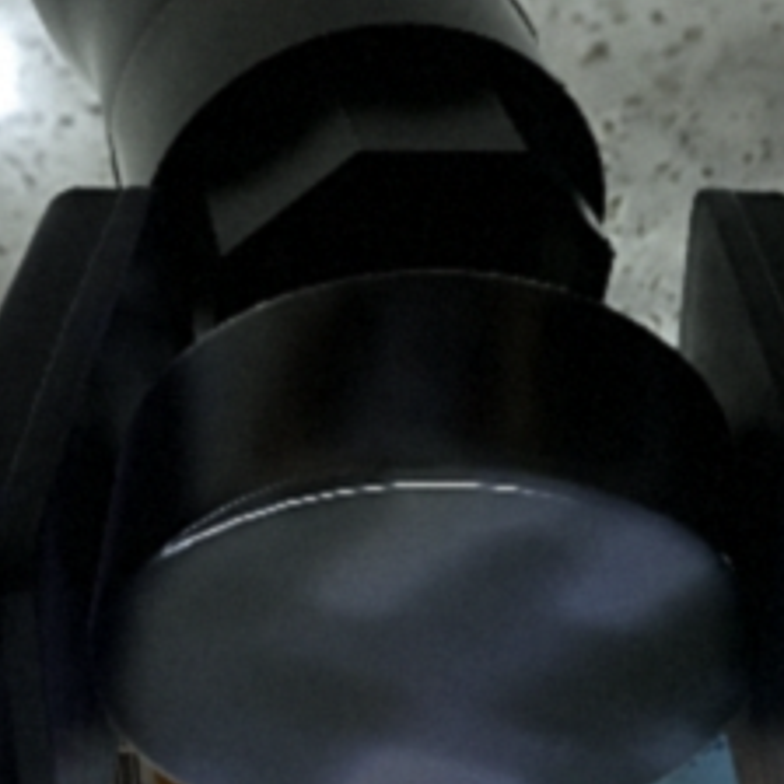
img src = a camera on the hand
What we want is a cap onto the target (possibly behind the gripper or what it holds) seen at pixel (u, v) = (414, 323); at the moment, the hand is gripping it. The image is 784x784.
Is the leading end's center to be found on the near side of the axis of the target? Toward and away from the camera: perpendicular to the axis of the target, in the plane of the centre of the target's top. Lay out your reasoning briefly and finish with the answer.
Leading end at [431, 478], target at [414, 323]
Gap along the axis ≈ 17.1 mm
Pushed straight on, it lands at [365, 298]
Its miss has a component of 41.3 px to the near side
Scale that way ≈ 12.6 px/mm
Offset = 41.3 / 12.6 = 3.3 mm
=> yes

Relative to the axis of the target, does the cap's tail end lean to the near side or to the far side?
far side

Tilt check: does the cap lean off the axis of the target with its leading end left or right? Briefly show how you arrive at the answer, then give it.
Leading end at [431, 478]
10 mm back along its center line: [432, 640]
If it were straight, that would be at [480, 613]
The difference has a component of 55.7 px left
At about 20.72 px/mm, that's 55.7 / 20.72 = 2.7 mm
Its tail end leans asin(2.7 / 10) = 16° that way, so its leading end points right
=> right

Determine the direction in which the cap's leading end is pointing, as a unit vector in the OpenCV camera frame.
[-0.06, -0.66, 0.75]

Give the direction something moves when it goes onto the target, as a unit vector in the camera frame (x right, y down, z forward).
[-0.30, -0.52, 0.80]

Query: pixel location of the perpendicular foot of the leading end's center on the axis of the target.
[485, 503]

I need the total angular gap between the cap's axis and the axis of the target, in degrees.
17°

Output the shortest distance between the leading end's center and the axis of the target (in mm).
4.0 mm
